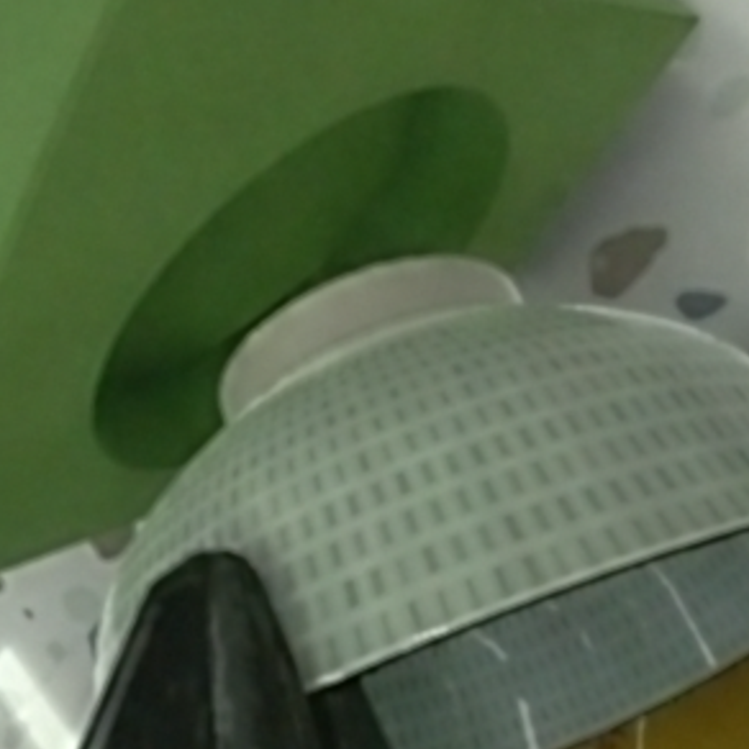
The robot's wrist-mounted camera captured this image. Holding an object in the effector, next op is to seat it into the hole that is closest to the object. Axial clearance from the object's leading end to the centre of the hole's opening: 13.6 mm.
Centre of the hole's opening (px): [314, 293]
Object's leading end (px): [371, 353]
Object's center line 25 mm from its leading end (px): [430, 497]
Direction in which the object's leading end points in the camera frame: [-0.31, -0.82, 0.48]
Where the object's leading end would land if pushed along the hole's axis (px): [315, 291]
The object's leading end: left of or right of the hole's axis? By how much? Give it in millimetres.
0.4 mm right
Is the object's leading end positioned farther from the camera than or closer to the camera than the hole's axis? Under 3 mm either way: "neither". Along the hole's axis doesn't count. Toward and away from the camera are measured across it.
neither
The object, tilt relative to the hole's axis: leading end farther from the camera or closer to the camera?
Farther
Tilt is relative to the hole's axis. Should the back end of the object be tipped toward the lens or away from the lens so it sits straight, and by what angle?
Away from the lens, 10°
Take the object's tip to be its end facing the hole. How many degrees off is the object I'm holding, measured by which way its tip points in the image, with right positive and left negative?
17°
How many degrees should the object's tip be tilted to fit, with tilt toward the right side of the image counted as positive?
-17°
